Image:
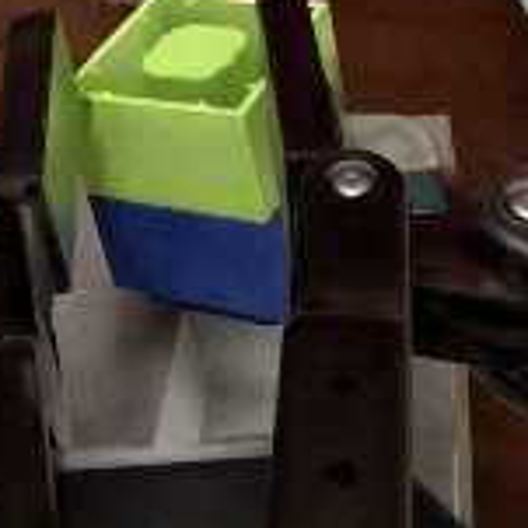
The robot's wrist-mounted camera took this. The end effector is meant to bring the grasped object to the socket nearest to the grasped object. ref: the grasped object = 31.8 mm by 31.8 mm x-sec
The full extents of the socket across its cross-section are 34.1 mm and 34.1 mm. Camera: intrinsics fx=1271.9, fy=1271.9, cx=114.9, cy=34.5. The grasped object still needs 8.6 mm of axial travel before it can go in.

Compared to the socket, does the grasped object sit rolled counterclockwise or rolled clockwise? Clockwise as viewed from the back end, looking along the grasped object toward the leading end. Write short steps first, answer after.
Across its leading end, its midline runs from (176,250) to (316,276)
Matched to the socket, that would run from (168,266) to (322,259)
So it's rolled about 18° clockwise
Answer: clockwise
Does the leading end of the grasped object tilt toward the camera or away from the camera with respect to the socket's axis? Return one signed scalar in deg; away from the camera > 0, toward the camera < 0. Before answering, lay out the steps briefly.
Leading end at (244,263)
30 mm back along its center line: (209,116)
If it were straight, that would be at (207,118)
The difference has a component of 1.3 px away from the camera
At about 3.46 px/mm, that's 1.3 / 3.46 = 0.4 mm
Its back end leans asin(0.4 / 30) = 1° that way, so its leading end points toward the camera
Answer: -1
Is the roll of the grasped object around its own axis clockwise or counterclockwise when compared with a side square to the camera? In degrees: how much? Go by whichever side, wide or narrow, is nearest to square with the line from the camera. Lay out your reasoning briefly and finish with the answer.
Across its leading end, its midline runs from (176,250) to (316,276)
Square to the camera, that would run from (167,280) to (321,246)
So it's rolled about 34° clockwise
Answer: clockwise, 34°
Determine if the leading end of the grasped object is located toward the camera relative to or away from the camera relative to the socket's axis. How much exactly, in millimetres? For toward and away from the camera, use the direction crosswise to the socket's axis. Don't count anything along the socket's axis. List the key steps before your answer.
Leading end at (244,263), socket at (270,381)
Gap along the axis ≈ 8.6 mm
Pushed straight in, it lands at (253,301)
Its miss has a component of 81.6 px away from the camera
Scale that way ≈ 4.25 px/mm
Offset = 81.6 / 4.25 = 19.2 mm
Answer: away, 19.2 mm
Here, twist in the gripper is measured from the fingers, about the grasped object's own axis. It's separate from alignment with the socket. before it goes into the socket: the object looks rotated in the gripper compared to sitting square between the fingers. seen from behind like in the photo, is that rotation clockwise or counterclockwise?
clockwise
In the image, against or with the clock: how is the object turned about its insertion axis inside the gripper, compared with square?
with the clock
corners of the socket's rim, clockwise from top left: (183,310), (381,302), (375,467), (148,467)
